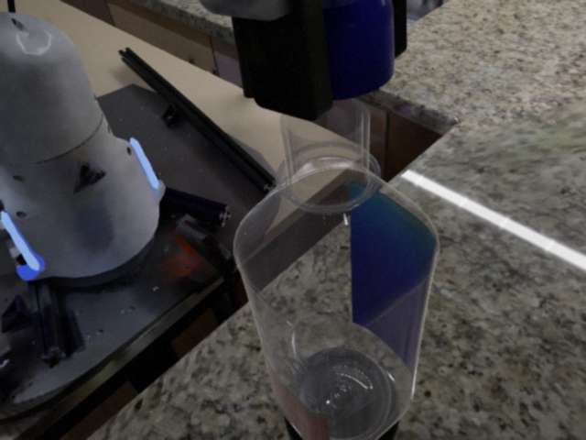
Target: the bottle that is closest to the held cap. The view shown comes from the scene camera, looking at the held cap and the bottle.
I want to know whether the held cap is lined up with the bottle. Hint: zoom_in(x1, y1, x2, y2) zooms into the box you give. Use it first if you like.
zoom_in(220, 0, 470, 250)
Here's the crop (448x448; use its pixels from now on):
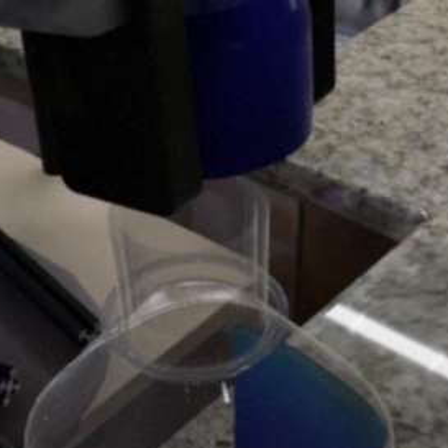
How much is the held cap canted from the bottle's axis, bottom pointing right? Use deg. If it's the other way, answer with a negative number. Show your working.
Bottom at (210, 130)
10 mm back along its center line: (206, 66)
If it were straight, that would be at (208, 67)
The difference has a component of 2.4 px left
At about 6.97 px/mm, that's 2.4 / 6.97 = 0.3 mm
Its top leans asin(0.3 / 10) = 2° that way, so its bottom points right
Final answer: 2
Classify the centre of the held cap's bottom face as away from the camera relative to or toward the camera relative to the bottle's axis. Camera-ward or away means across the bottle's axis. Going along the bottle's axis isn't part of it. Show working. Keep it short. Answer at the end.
Bottom at (210, 130), bottle at (187, 209)
Gap along the axis ≈ 10.0 mm
Pushed straight on, it lands at (212, 187)
Its miss has a component of 20.7 px away from the camera
Scale that way ≈ 3.57 px/mm
Offset = 20.7 / 3.57 = 5.8 mm
Final answer: Away
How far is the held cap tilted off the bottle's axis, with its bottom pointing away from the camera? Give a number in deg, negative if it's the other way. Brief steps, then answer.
Bottom at (210, 130)
10 mm back along its center line: (206, 66)
If it were straight, that would be at (208, 67)
The difference has a component of 1.9 px away from the camera
At about 3.2 px/mm, that's 1.9 / 3.2 = 0.6 mm
Its top leans asin(0.6 / 10) = 3° that way, so its bottom points toward the camera
Final answer: -3
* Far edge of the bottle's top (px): (186, 165)
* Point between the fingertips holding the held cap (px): (202, 143)
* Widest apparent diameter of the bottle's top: 162 px
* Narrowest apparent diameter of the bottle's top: 92 px
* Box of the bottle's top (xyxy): [107, 165, 269, 259]
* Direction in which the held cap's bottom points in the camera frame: [0.12, 0.73, 0.67]
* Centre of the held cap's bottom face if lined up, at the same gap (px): (184, 152)
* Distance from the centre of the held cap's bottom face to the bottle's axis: 7.1 mm
